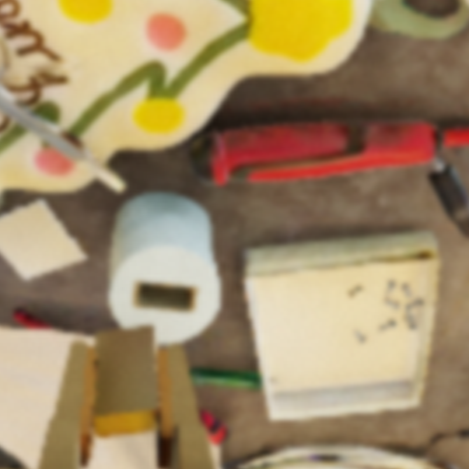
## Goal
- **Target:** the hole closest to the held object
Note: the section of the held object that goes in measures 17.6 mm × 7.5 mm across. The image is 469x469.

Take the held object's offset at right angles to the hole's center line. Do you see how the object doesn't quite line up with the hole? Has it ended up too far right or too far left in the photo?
It's ended up too far left.

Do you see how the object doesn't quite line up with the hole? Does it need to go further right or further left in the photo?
It needs to go further right.

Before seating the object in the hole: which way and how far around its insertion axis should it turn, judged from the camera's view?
clockwise 14.3°

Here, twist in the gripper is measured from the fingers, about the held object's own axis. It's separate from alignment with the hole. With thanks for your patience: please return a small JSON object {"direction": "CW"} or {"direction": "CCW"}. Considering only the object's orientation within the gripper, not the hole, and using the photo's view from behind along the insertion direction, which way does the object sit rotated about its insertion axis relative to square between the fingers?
{"direction": "CCW"}

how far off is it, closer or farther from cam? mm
closer, 4 mm

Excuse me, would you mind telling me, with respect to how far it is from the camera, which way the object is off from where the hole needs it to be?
Too near the camera

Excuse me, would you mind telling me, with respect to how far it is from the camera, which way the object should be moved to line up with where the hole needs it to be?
Farther from the camera
